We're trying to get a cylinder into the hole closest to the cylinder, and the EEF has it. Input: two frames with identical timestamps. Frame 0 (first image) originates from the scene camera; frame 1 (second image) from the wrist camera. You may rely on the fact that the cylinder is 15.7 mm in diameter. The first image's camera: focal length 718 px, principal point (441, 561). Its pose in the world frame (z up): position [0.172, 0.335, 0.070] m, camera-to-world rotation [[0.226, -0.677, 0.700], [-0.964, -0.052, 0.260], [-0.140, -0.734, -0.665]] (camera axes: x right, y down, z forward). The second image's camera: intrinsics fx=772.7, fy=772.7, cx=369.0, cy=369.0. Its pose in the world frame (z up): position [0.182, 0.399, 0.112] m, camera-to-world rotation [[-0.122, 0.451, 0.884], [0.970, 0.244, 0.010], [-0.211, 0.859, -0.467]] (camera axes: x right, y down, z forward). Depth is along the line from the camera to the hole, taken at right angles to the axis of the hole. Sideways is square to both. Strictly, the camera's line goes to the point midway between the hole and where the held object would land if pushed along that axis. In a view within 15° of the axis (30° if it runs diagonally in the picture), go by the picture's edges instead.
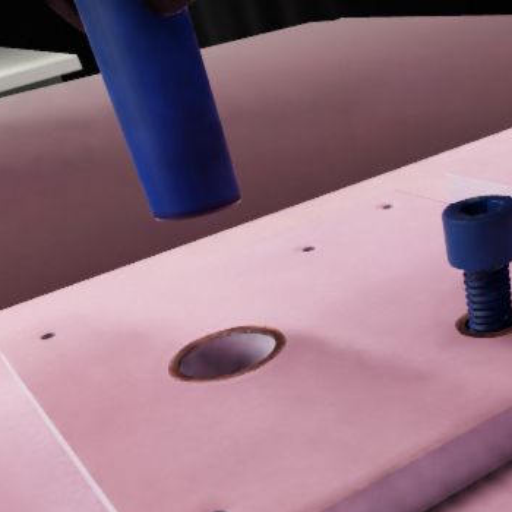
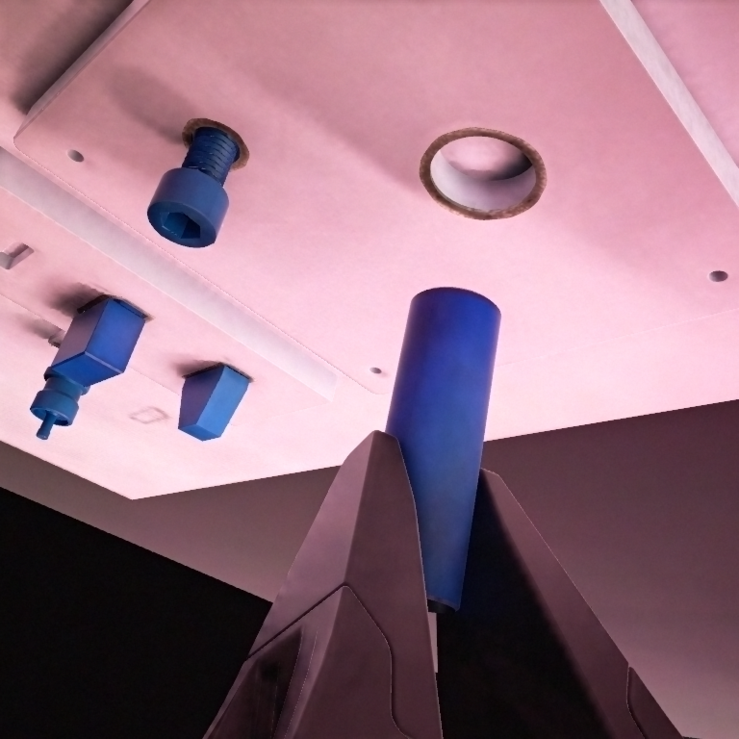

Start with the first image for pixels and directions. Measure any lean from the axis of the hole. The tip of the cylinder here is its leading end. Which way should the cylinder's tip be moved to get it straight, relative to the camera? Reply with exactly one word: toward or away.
away
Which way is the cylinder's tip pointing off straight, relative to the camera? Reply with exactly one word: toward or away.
toward
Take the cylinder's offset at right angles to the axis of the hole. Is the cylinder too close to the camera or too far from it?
Too far
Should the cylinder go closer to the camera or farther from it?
Closer
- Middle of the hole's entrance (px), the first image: (227, 352)
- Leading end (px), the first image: (199, 209)
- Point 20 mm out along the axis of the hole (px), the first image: (187, 243)
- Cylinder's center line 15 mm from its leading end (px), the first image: (166, 109)
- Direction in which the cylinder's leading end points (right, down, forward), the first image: [0.15, 0.78, 0.61]
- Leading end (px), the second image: (455, 309)
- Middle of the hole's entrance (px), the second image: (482, 176)
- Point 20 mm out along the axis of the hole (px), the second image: (464, 267)
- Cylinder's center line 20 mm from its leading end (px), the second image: (437, 416)
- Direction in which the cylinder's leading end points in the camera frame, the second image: [0.19, -0.89, 0.40]
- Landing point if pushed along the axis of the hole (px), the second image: (475, 207)
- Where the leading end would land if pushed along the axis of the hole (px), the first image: (241, 332)
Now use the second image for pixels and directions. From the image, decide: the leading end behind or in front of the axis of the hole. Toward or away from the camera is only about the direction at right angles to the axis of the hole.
Behind
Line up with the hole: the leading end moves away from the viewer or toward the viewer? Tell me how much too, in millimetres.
8.4 mm toward
